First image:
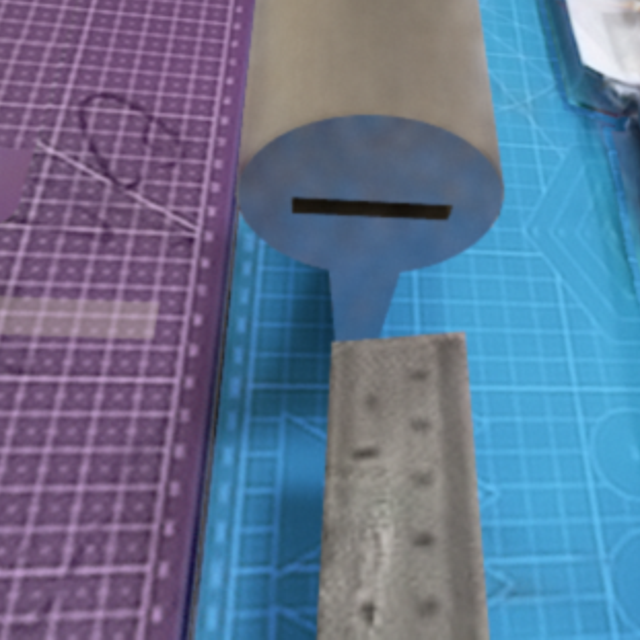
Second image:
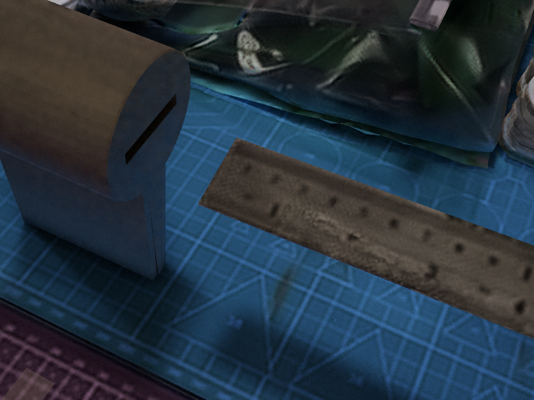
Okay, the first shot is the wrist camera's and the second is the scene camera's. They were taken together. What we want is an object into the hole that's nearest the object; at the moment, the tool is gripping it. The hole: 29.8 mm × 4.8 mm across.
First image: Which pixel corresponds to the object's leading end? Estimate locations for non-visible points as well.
(398, 338)
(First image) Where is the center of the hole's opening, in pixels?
(373, 209)
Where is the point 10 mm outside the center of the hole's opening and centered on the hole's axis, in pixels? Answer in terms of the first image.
(373, 254)
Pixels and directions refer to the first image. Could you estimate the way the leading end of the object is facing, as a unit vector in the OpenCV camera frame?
[-0.04, -0.85, 0.53]
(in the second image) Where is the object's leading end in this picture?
(218, 170)
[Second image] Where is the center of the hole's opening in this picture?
(151, 127)
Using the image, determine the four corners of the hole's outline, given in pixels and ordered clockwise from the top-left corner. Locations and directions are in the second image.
(176, 92), (176, 103), (126, 165), (125, 154)
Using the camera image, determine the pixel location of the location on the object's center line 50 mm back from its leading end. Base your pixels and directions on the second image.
(363, 226)
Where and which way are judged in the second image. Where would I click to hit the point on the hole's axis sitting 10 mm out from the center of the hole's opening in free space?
(180, 139)
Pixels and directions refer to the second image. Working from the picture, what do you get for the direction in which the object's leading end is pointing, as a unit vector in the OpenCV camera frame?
[-0.89, -0.34, 0.29]
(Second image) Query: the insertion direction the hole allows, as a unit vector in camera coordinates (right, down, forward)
[-0.90, -0.38, 0.21]
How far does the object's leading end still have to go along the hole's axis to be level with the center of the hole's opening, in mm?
20.2 mm
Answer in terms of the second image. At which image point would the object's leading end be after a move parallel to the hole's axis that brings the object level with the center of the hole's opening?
(162, 147)
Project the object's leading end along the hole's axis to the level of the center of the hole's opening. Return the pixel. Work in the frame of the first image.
(395, 250)
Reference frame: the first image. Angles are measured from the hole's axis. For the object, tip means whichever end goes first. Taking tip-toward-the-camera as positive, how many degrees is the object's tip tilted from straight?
-5 degrees
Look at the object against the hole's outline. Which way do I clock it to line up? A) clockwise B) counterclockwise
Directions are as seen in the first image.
A
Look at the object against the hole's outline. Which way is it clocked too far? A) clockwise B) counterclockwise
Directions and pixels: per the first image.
B
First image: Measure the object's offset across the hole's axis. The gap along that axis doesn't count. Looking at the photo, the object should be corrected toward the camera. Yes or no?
Yes
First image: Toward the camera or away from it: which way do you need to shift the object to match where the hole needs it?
Toward
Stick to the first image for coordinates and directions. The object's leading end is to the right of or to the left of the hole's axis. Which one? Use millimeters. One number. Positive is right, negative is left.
4.2
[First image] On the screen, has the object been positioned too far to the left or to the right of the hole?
It has been positioned too far to the right.
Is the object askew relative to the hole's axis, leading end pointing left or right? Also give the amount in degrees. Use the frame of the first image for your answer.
Right, 1°
